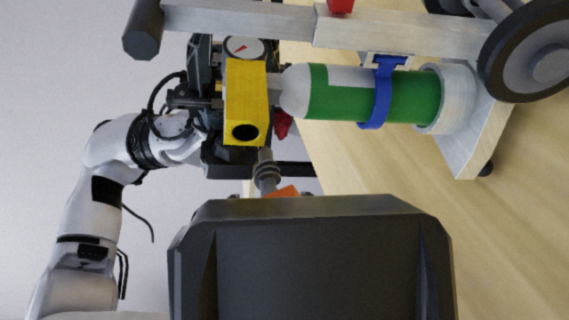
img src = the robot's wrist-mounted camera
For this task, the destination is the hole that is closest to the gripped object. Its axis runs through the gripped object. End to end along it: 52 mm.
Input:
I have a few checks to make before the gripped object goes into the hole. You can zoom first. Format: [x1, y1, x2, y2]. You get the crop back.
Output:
[210, 90, 320, 200]
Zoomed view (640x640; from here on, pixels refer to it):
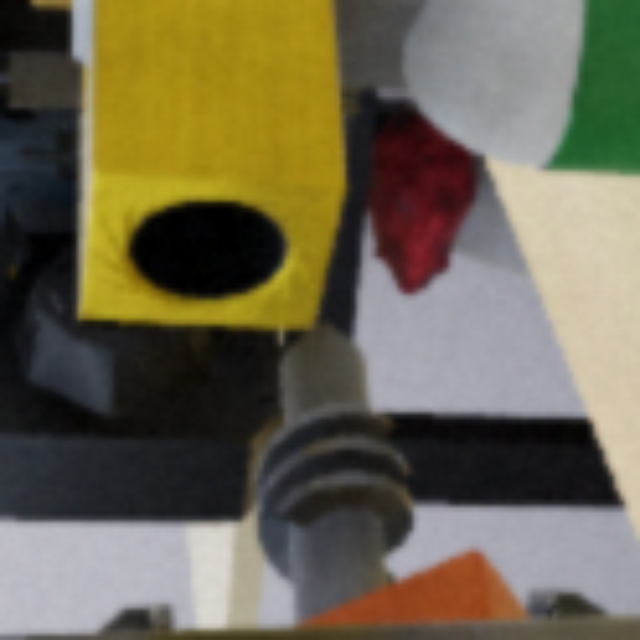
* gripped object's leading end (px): [321, 334]
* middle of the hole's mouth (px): [207, 255]
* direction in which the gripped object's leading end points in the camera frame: [-0.08, -0.64, 0.76]
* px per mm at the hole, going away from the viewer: 7.7
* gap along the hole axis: 2.9 mm
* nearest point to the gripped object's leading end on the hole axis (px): [208, 283]
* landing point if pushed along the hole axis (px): [319, 306]
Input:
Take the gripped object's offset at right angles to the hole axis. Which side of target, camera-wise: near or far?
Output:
Far.
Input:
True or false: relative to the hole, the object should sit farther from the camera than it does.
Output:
False
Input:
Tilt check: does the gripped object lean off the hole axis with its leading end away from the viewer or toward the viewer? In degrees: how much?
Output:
15° away
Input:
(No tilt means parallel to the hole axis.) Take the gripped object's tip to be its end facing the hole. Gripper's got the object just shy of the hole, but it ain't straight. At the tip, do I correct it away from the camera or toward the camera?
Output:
Toward
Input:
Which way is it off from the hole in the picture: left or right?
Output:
Right
